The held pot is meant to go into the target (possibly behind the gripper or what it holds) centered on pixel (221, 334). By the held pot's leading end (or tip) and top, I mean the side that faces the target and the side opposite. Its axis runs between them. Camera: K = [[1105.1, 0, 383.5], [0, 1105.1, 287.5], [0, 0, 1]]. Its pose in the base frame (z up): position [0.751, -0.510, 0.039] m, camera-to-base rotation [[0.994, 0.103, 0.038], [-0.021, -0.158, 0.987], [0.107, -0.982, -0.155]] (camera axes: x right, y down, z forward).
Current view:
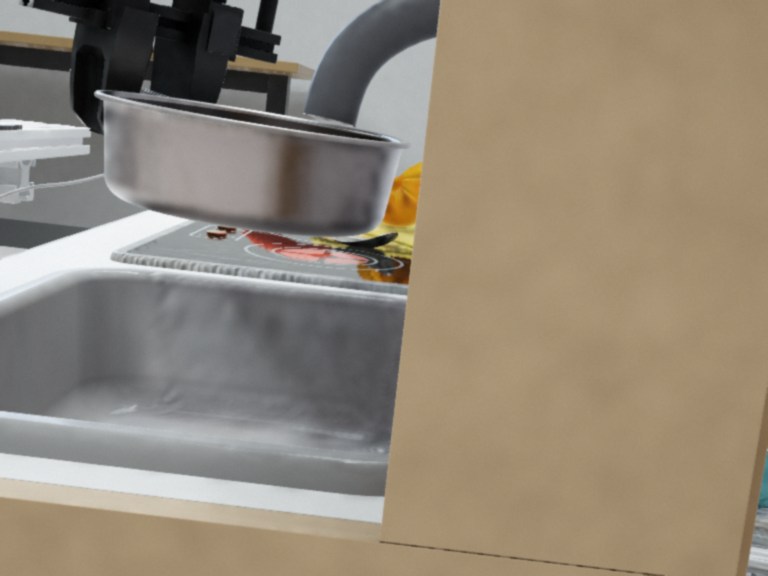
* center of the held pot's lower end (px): (244, 212)
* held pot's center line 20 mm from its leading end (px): (253, 148)
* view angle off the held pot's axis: 83 deg
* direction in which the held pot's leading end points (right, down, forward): [-0.16, 0.97, 0.18]
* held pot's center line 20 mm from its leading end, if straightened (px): (249, 147)
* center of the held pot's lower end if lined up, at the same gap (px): (232, 202)
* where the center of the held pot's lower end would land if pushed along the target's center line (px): (231, 353)
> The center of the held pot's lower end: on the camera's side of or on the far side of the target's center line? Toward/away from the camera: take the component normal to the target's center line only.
camera's side
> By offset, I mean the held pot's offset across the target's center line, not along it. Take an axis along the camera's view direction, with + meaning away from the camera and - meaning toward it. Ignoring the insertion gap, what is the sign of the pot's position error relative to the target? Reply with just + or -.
-
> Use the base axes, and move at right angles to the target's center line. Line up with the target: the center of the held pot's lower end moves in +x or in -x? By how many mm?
6.7 mm -x
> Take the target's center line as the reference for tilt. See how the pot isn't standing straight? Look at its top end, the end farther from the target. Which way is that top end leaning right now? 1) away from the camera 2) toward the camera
2
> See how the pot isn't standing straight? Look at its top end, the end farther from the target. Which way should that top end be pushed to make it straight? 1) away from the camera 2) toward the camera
1
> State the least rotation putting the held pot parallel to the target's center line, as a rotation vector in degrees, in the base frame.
[-1, -3, 0]
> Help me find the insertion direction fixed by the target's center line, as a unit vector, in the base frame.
[0.00, 0.00, -1.00]
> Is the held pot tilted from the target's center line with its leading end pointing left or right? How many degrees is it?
3 deg left
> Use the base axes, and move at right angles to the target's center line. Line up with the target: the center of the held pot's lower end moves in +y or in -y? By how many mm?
27.3 mm +y
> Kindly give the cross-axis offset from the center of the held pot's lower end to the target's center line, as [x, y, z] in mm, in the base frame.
[-6.7, 27.3, 0.0]
